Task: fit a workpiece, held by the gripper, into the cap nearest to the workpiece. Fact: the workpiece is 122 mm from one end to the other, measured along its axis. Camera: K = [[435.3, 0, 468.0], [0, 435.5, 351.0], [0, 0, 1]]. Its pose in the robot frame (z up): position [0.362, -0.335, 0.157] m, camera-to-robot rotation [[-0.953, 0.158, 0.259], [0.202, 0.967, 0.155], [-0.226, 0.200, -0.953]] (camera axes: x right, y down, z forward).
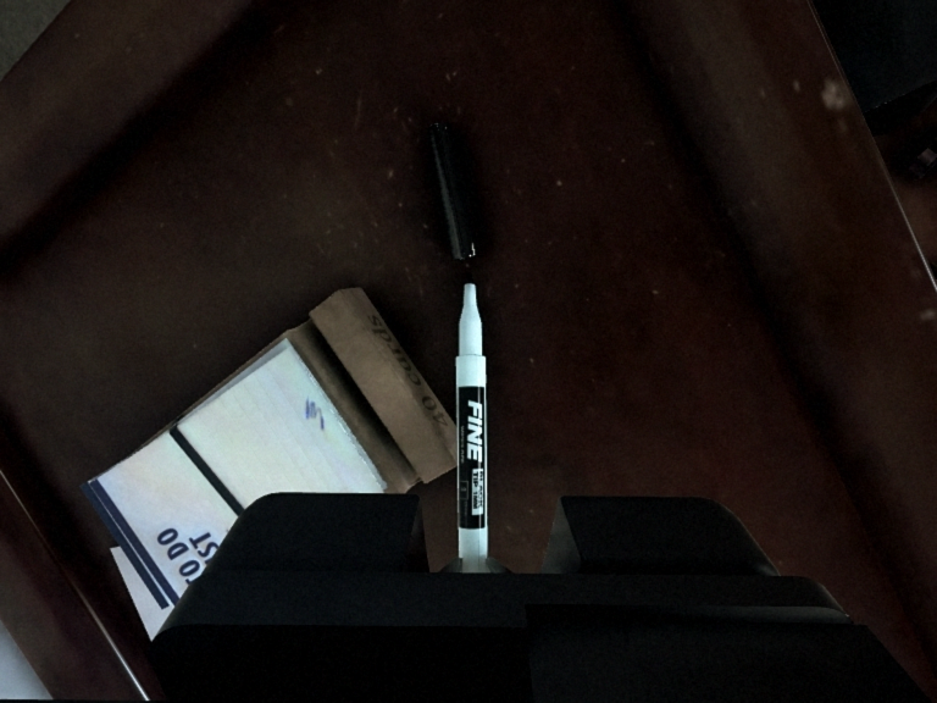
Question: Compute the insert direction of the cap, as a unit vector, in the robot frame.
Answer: [0.00, -1.00, 0.02]
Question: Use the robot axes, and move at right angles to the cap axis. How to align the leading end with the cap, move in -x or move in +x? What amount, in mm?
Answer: -x, 1.1 mm
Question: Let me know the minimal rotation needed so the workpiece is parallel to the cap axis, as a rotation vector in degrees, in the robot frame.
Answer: [-22, 0, 6]
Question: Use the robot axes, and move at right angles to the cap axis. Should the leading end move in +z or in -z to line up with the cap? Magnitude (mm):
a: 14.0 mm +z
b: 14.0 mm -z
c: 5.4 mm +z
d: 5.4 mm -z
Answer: c
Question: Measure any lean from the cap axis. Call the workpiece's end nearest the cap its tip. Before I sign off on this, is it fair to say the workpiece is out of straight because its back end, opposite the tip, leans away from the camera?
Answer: No
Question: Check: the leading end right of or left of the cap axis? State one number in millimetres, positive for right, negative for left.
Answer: 0.1
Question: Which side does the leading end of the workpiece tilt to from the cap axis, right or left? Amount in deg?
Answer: Right, 10°
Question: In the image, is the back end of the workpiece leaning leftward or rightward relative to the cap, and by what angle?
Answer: Leftward, 10°
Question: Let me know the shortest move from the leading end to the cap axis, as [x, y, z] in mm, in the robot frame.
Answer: [-1.1, 0.1, 5.4]
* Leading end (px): [469, 271]
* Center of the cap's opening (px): [466, 258]
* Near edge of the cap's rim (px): [466, 257]
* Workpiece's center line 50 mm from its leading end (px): [471, 402]
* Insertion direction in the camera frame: [-0.21, -0.96, -0.17]
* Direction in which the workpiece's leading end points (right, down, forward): [-0.01, -0.99, 0.17]
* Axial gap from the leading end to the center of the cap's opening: 5.2 mm
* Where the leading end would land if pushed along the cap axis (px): [466, 258]
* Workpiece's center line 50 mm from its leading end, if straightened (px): [494, 394]
